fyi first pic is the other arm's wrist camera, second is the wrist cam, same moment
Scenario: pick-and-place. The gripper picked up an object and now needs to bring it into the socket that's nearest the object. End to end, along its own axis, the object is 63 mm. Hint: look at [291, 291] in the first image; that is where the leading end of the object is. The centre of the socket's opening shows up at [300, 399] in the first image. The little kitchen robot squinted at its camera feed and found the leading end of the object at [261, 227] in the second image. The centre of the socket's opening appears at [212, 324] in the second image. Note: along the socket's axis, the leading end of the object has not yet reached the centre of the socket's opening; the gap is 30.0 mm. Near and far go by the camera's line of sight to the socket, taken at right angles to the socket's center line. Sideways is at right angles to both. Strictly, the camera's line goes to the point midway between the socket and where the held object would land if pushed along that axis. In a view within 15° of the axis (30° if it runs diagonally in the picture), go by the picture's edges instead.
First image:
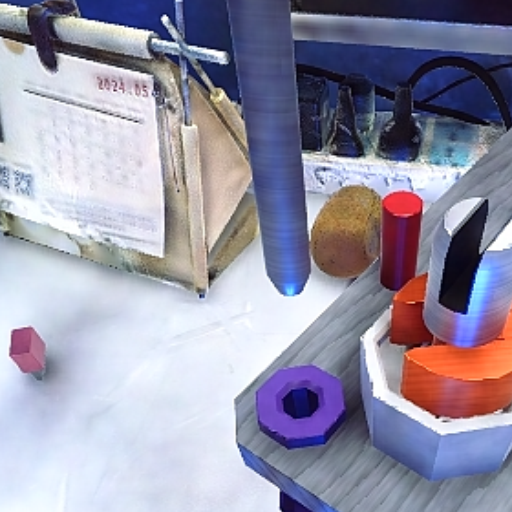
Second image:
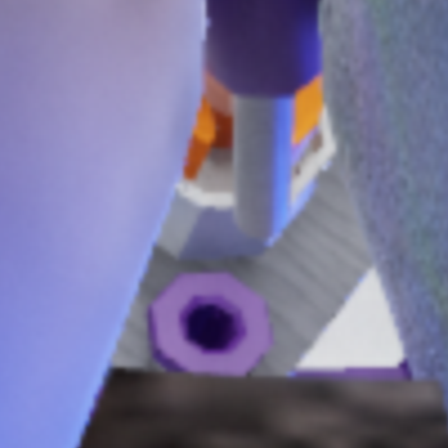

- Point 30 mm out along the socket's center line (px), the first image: [280, 292]

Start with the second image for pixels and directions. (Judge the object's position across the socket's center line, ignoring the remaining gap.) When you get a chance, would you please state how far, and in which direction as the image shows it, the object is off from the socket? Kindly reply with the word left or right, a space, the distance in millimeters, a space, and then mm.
left 0.9 mm

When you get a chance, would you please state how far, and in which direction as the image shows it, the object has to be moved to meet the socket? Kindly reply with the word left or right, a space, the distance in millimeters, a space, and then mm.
right 0.9 mm
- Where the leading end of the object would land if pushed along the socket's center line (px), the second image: [211, 314]

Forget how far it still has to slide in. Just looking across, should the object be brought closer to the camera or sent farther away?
closer
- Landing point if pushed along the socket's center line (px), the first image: [308, 398]
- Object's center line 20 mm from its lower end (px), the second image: [262, 150]
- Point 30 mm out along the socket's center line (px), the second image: [263, 238]

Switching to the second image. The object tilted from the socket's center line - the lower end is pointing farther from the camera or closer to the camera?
Farther
